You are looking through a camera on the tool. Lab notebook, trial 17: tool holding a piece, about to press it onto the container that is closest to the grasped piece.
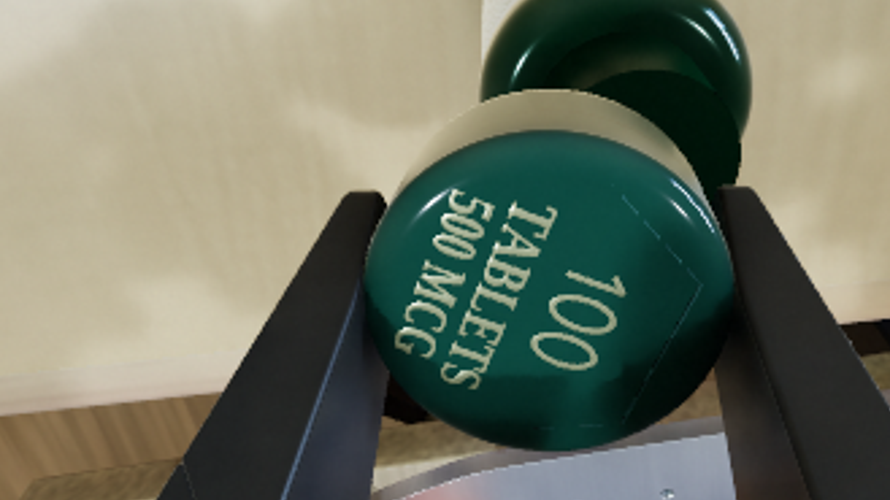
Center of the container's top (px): [641, 165]
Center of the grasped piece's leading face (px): [549, 238]
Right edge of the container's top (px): [741, 138]
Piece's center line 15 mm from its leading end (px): [547, 301]
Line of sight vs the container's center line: 27.9 degrees
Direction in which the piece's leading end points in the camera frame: [0.03, -0.41, 0.91]
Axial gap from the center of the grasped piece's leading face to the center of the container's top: 22.1 mm
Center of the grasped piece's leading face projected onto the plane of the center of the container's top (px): [539, 163]
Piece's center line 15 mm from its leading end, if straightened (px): [559, 309]
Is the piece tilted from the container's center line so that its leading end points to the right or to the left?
Right
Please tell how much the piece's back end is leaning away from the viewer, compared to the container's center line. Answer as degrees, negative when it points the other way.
-5.2
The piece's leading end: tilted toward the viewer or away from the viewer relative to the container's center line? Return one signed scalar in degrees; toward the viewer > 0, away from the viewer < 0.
-5.2
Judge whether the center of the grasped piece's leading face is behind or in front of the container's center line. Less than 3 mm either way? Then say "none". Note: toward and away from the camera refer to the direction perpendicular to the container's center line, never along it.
In front
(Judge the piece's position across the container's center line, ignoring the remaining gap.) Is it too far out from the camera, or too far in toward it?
Too far in toward the camera, 5.0 mm.
